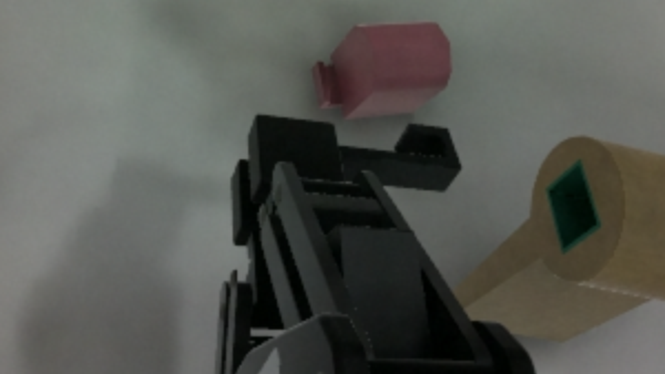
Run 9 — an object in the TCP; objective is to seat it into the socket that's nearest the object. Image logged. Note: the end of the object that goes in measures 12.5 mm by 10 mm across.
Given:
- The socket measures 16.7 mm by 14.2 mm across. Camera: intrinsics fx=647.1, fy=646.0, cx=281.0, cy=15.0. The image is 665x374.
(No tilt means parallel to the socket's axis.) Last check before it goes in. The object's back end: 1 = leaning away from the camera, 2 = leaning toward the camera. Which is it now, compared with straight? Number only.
2

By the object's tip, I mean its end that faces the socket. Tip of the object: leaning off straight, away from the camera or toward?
Away

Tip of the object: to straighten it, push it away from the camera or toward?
Toward

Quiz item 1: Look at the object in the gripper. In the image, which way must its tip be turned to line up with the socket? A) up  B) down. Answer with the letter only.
B

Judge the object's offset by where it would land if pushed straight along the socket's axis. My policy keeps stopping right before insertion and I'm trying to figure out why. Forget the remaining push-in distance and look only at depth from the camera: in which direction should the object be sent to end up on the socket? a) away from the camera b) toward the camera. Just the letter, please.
a

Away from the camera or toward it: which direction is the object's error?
Toward the camera.

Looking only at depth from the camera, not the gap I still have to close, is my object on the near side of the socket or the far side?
It's on the near side.

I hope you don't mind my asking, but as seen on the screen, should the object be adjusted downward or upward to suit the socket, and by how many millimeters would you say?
Downward, 5 mm

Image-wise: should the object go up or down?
Down
